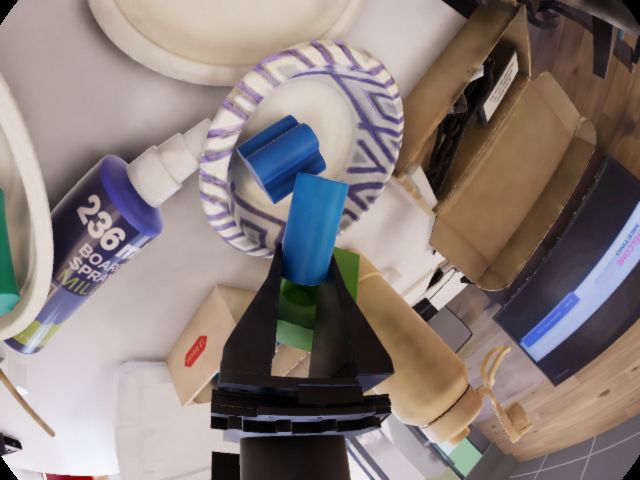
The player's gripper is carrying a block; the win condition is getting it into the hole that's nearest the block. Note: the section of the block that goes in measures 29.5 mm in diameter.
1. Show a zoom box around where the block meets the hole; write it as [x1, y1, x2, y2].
[160, 140, 390, 370]
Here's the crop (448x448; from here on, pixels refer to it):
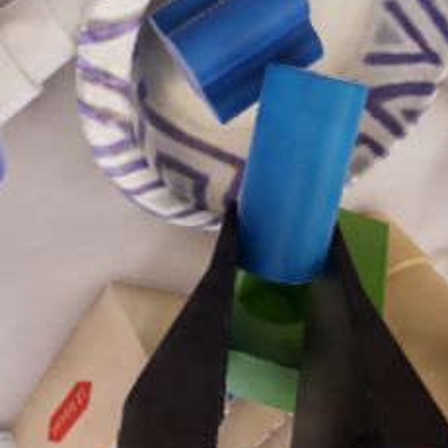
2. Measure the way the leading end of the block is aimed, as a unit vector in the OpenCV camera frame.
[-0.22, 0.94, 0.26]
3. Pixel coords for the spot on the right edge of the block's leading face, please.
[321, 273]
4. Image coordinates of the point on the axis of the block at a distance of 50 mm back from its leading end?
[311, 102]
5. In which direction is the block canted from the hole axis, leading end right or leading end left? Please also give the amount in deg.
right, 5.5°
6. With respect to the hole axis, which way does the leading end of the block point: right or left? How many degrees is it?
right, 5.5°
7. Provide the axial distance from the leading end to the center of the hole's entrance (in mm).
28.2 mm
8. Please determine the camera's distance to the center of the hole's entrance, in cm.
19.1 cm
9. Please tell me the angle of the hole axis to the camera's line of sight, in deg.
43.7°
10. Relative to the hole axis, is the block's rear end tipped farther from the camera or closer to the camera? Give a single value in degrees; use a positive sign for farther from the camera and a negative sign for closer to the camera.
20.0
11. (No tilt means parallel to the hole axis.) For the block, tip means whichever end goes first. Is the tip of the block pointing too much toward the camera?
Yes
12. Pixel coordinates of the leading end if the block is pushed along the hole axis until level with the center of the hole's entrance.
[257, 317]
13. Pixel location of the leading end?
[275, 261]
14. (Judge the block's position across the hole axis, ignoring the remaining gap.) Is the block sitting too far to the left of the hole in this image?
Yes
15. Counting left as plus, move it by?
-3.6 mm
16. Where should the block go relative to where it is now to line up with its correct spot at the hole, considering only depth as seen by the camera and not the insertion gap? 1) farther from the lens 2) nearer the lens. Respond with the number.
1
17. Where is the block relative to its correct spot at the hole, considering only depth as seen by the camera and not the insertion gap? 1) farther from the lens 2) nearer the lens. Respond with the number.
2
